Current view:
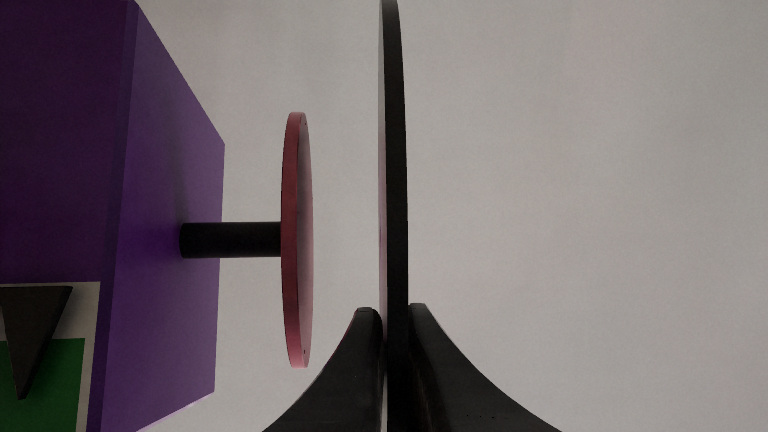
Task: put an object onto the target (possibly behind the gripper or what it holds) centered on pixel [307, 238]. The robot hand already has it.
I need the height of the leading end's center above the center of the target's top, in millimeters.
25 mm
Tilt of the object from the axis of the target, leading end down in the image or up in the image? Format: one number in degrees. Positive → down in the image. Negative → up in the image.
0
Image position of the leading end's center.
[380, 235]
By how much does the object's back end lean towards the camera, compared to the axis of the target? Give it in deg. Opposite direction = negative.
4
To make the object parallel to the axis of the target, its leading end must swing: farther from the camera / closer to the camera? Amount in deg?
closer, 4 degrees
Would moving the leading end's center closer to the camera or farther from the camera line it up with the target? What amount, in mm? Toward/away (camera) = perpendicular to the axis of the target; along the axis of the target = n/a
Hard to tell from this view: somewhere between 15 mm closer and 8 mm farther. I'd look again from closer, or from another side.
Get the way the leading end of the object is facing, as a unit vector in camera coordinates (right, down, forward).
[-1.00, 0.01, -0.02]
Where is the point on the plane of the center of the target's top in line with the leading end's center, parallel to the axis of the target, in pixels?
[307, 236]
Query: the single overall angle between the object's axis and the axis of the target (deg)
4 degrees
